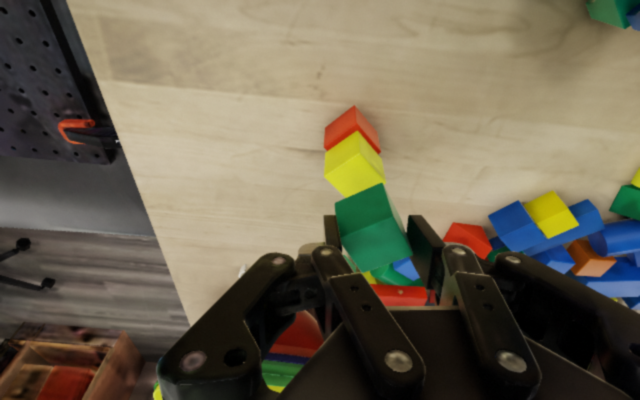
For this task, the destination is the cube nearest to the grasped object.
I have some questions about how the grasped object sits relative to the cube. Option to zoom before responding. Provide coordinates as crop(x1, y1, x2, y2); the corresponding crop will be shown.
crop(290, 130, 450, 290)
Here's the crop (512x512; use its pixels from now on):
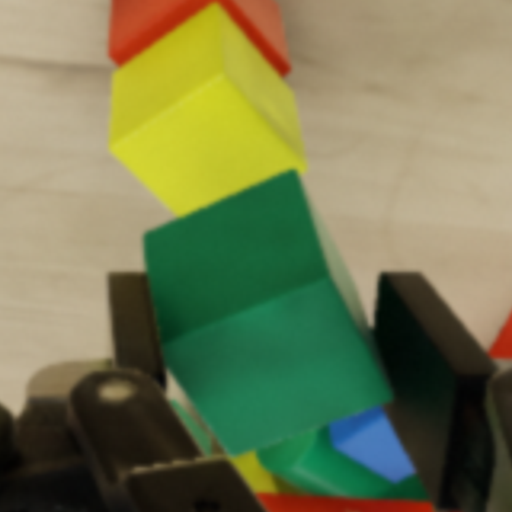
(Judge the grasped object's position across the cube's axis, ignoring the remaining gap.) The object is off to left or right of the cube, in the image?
Right
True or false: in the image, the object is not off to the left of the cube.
True
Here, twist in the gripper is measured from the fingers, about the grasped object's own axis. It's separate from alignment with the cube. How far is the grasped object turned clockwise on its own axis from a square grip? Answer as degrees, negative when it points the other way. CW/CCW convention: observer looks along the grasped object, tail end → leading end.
-29
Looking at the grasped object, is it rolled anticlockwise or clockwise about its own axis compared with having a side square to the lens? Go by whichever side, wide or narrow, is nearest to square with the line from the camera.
anticlockwise
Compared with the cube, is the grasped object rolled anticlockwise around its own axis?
no
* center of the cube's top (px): [208, 160]
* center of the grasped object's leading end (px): [250, 257]
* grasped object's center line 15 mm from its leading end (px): [262, 314]
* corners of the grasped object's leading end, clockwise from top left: [140, 232], [294, 164], [355, 282], [210, 339]
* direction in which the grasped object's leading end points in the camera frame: [-0.02, -0.60, 0.80]
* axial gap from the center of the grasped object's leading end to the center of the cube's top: 29.6 mm
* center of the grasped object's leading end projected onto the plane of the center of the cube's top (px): [239, 158]
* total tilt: 5 degrees
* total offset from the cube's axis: 6.2 mm
